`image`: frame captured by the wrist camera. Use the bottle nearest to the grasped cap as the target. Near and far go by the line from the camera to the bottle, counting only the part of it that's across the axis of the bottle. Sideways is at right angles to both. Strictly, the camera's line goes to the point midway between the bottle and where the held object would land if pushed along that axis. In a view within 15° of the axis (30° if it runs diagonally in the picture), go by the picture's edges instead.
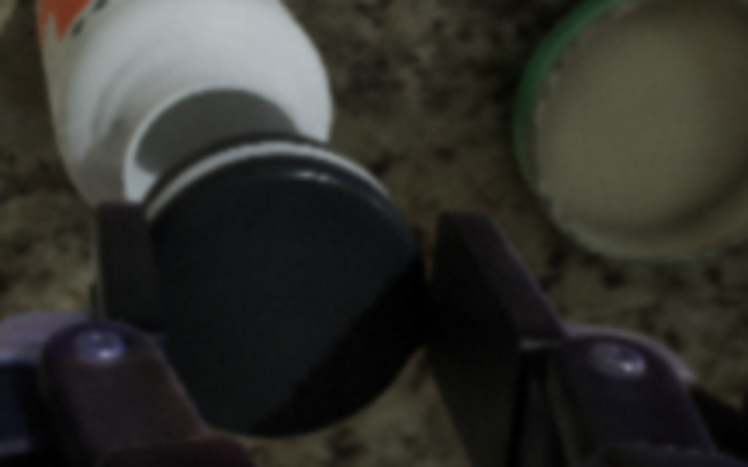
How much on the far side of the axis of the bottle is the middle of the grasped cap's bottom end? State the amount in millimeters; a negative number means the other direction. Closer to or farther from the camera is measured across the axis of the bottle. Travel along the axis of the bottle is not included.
1.9

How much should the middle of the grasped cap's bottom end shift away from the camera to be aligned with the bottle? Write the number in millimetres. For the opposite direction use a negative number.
-1.9
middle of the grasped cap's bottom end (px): [261, 264]
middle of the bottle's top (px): [219, 171]
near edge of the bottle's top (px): [181, 89]
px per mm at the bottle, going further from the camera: 5.6
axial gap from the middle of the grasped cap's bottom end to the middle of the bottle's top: 28.8 mm
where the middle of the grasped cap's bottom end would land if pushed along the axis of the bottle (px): [222, 182]
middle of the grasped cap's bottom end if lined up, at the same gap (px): [258, 252]
